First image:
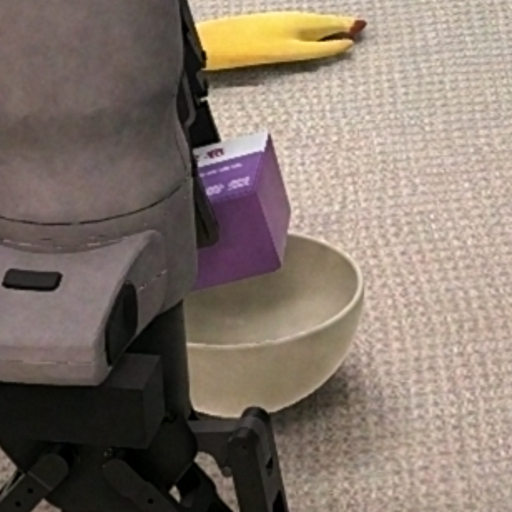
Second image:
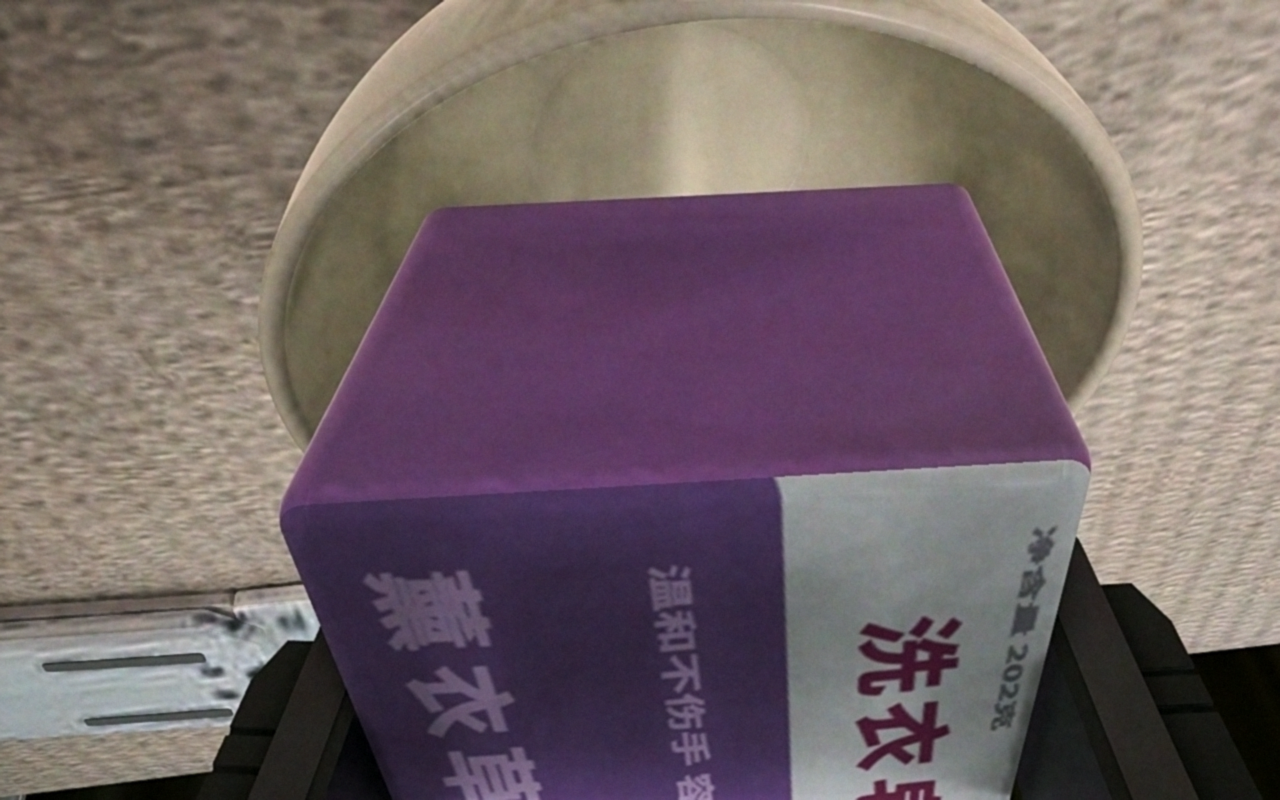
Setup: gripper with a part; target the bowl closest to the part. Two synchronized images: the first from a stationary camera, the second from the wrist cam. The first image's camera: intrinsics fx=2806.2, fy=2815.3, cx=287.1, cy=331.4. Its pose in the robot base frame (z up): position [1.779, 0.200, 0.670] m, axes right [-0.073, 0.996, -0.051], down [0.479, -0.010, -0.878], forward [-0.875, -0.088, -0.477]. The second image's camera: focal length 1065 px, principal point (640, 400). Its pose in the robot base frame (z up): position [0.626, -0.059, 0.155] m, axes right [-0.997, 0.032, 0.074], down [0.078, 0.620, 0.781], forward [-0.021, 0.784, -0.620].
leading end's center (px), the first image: (216, 258)
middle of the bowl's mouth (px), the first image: (236, 284)
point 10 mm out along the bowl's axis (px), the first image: (234, 265)
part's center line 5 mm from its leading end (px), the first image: (213, 249)
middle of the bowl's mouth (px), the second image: (703, 385)
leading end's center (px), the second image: (707, 434)
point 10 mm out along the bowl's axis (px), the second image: (711, 442)
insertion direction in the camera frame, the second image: [-0.07, -0.78, 0.62]
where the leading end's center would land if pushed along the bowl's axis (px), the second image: (695, 348)
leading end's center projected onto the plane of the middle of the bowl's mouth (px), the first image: (218, 286)
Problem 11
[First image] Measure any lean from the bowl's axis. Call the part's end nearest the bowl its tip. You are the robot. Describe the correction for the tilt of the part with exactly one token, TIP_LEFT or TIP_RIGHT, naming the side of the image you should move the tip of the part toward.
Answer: TIP_LEFT
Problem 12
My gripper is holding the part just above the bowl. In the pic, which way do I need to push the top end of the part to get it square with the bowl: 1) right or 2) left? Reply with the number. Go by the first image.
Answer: 1
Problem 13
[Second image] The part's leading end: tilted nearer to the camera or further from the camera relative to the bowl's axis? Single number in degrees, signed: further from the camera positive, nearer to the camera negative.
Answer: 14
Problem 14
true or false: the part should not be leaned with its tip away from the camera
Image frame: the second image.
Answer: true
